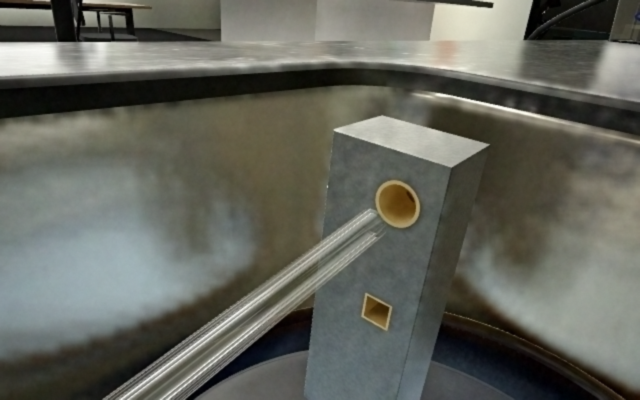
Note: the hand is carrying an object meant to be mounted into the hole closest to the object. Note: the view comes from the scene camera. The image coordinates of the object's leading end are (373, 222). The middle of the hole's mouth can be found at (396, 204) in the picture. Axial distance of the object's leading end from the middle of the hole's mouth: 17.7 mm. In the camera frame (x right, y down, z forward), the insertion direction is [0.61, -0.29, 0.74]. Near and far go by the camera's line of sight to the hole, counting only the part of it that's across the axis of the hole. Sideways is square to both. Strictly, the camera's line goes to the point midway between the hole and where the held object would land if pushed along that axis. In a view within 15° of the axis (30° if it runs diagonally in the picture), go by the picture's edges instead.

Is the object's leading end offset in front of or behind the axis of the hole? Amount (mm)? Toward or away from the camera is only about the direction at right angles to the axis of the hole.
In front, 3.2 mm

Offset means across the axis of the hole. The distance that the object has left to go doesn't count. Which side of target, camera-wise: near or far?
Near.

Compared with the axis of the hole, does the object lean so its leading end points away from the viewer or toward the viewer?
Toward

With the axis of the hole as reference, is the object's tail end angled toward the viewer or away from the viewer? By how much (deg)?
Away, 8°

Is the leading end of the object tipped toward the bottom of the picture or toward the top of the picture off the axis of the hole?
Up

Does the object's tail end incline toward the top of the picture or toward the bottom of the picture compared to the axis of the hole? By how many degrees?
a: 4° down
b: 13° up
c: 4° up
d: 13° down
a
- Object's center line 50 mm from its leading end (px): (213, 346)
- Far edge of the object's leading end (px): (364, 228)
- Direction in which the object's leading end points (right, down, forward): [0.65, -0.40, 0.65]
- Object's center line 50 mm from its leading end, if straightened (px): (217, 320)
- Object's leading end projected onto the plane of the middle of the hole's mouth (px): (406, 202)
